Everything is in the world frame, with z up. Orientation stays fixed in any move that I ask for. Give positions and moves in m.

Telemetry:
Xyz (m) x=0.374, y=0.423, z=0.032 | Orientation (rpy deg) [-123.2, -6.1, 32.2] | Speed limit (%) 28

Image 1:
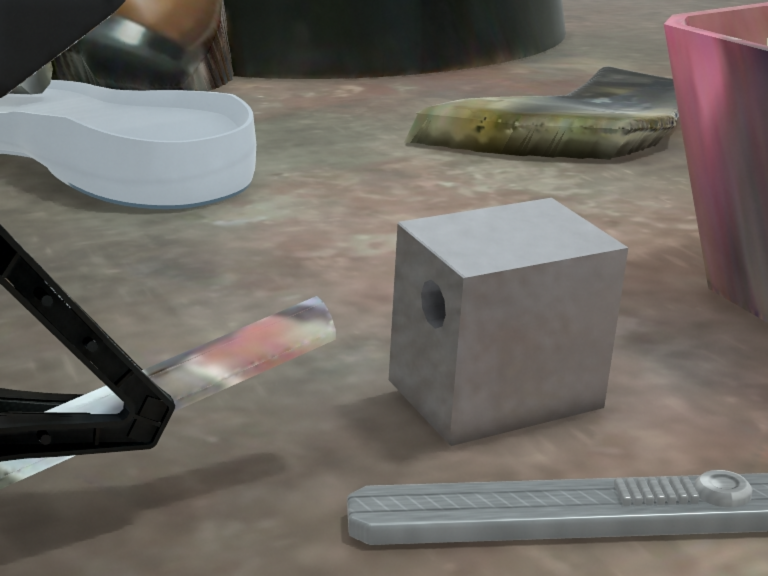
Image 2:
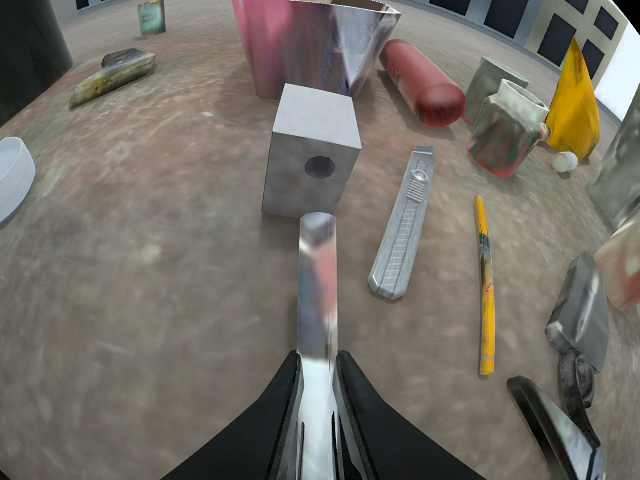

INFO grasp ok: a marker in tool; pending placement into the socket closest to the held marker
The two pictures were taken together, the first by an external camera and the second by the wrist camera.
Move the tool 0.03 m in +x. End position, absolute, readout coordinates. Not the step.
x=0.404, y=0.423, z=0.032
